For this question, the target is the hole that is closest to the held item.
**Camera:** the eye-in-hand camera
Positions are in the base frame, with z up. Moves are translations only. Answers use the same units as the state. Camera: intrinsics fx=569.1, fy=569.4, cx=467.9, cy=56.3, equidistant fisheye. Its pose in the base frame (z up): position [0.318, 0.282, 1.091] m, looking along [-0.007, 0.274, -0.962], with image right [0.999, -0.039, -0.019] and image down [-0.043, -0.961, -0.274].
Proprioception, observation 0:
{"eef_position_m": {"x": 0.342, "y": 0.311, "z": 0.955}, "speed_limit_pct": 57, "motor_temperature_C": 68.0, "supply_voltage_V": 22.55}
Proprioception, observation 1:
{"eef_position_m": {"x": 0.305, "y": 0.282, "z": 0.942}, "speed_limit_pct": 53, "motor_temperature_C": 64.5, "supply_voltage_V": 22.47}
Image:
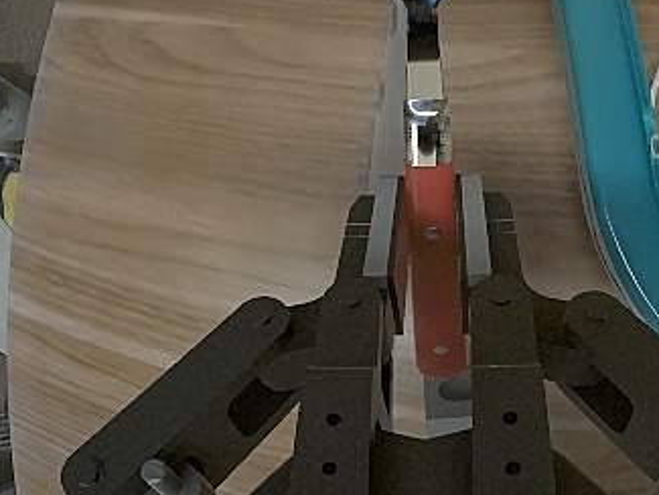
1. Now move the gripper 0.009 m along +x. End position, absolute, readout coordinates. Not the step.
{"x": 0.314, "y": 0.282, "z": 0.942}

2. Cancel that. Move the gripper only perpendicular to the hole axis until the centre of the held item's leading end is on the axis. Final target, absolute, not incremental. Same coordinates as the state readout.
{"x": 0.311, "y": 0.286, "z": 0.936}

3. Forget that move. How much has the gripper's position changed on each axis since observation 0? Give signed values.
{"x": -0.037, "y": -0.029, "z": -0.013}

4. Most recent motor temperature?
64.5 C
